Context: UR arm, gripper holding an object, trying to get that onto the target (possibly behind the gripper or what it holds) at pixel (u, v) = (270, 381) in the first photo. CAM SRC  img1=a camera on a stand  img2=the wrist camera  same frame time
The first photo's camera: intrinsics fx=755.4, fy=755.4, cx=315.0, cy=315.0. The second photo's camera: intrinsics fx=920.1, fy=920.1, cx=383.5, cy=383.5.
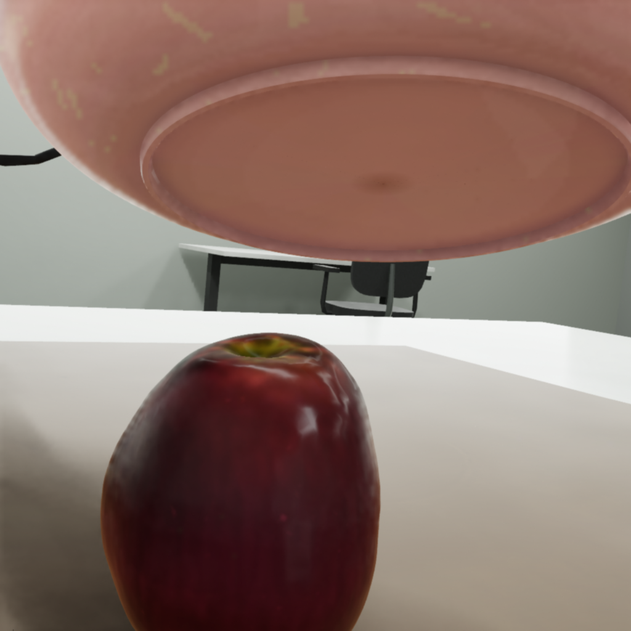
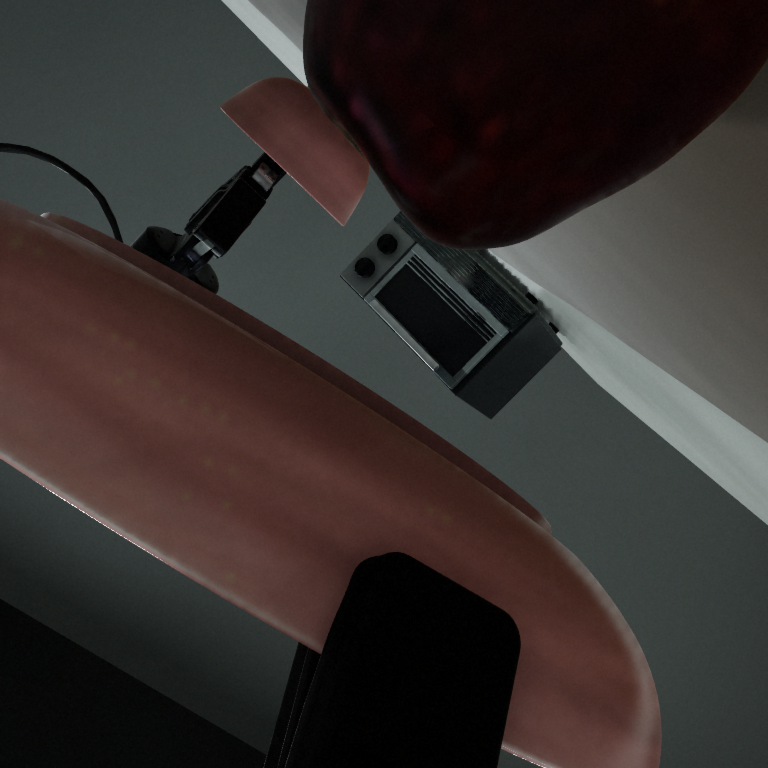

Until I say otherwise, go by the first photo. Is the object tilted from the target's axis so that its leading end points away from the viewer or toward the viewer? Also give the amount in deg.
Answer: Toward, 18°
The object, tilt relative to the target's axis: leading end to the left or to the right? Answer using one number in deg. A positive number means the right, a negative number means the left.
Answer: 4
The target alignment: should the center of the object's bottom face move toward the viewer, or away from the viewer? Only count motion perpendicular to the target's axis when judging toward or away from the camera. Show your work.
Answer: The first photo: leading end at [382, 197], target at [270, 381]
The second photo: leading end at [300, 381], target at [413, 141]
Let g be the gap along the axis, d the offset away from the first photo's camera, and s the offset to the right in the first photo
s ≈ 24.5 mm
In the first photo it looks 49.6 mm out along the axis: 0.98 g + 0.2 d - 0.01 s = 49.6
In the second photo it looks 17.4 mm across the axis (right is positive): 0.73 d + 0.69 s = 17.4
Solving: g = 50.7 mm, d = 0.7 mm
Answer: Toward
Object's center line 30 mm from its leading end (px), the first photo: [384, 90]
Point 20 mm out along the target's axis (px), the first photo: [277, 306]
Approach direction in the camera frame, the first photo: [-0.10, 0.99, 0.11]
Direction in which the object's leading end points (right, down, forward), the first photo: [-0.03, 0.98, -0.21]
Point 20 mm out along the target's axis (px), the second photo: [339, 220]
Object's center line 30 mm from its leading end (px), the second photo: [225, 501]
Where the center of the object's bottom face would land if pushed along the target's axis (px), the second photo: [467, 207]
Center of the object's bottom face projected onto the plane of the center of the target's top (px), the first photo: [362, 390]
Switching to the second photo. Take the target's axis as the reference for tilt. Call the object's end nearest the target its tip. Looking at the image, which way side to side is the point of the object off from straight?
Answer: Left
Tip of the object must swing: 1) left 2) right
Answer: 2
